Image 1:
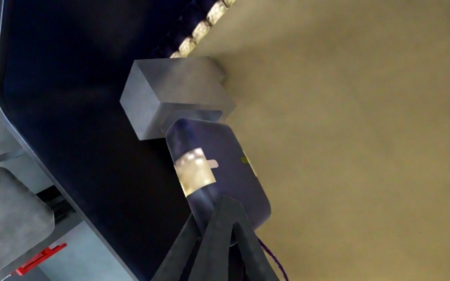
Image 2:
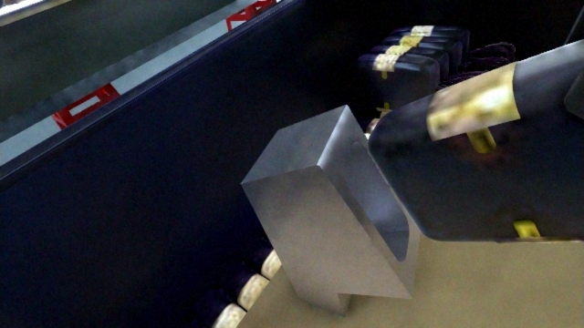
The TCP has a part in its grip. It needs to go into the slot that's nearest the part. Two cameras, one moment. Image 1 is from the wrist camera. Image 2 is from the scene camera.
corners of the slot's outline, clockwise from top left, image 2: (356, 133), (411, 224), (404, 270), (339, 175)
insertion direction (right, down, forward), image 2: [-0.75, 0.20, 0.63]
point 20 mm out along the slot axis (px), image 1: (206, 138)
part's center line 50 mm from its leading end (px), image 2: (542, 155)
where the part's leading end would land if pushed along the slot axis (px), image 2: (377, 185)
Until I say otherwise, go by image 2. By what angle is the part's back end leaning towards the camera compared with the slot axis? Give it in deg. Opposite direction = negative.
8.3
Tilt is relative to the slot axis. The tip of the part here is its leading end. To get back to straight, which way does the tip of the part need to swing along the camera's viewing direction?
Toward the camera
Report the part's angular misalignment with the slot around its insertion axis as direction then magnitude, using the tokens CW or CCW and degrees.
CW 4.8
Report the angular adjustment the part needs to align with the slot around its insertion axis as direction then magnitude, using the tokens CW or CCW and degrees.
CCW 4.8
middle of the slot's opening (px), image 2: (381, 204)
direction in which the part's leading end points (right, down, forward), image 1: [-0.41, -0.84, 0.35]
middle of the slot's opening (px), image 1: (195, 120)
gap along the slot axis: 9.5 mm
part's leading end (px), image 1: (198, 125)
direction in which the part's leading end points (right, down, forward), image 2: [-0.64, 0.21, 0.74]
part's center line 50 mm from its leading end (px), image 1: (223, 181)
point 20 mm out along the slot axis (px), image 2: (426, 198)
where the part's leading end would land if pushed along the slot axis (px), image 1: (192, 116)
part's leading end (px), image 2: (397, 182)
